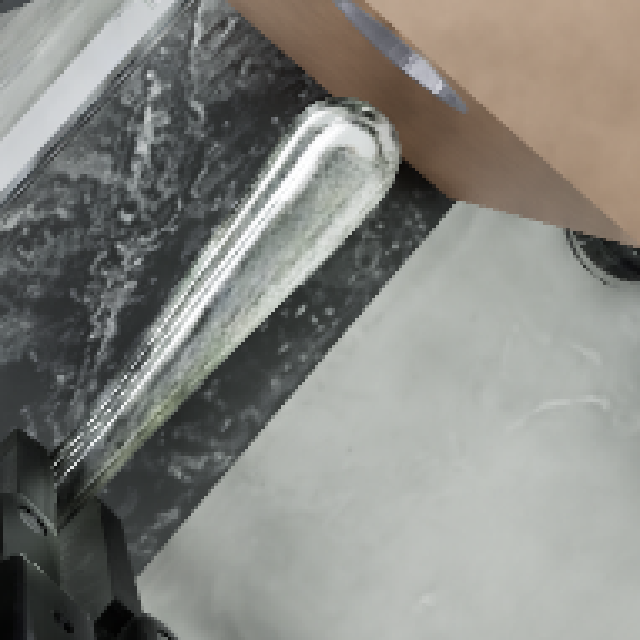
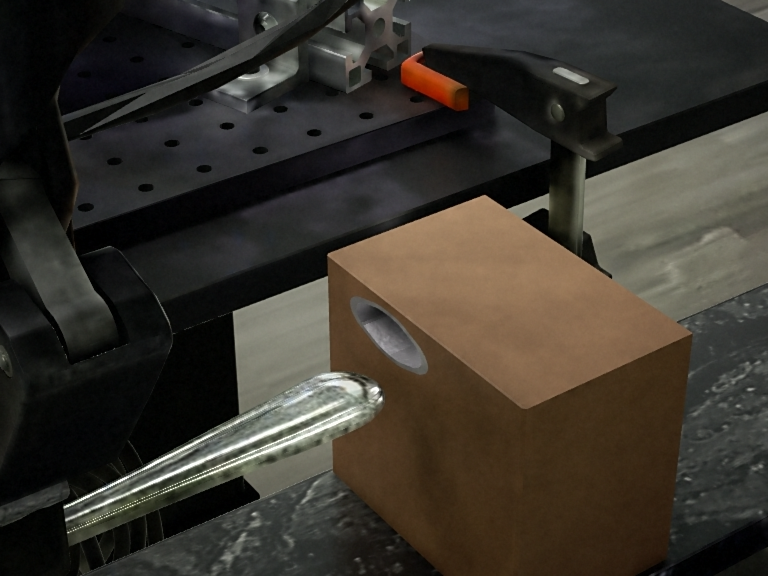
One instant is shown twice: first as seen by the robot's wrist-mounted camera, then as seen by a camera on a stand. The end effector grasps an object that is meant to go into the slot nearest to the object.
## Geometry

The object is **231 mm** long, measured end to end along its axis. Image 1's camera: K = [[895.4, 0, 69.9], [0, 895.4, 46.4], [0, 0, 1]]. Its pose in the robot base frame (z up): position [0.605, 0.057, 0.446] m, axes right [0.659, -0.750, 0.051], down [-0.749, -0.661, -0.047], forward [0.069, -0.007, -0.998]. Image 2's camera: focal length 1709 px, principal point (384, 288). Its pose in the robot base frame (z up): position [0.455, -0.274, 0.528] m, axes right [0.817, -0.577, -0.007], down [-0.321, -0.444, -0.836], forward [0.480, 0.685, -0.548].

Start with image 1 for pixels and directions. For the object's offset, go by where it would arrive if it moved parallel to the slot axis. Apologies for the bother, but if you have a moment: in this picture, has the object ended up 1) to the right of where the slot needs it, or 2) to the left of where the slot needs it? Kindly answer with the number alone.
1
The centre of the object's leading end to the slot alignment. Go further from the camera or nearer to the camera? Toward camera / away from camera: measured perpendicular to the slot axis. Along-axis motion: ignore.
nearer
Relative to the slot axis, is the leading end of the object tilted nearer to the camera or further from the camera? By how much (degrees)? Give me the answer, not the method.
1.5 deg nearer
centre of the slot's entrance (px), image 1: (397, 52)
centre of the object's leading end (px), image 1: (380, 112)
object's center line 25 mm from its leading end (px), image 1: (294, 212)
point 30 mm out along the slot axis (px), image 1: (291, 177)
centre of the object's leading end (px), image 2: (375, 384)
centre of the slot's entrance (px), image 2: (387, 334)
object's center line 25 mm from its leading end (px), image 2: (289, 423)
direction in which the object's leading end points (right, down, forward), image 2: [0.82, -0.34, 0.47]
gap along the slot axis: 8.6 mm
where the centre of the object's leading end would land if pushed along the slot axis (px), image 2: (404, 372)
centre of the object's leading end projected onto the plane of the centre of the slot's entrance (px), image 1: (409, 78)
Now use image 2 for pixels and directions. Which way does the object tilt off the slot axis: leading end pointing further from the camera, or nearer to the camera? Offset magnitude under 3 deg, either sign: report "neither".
neither
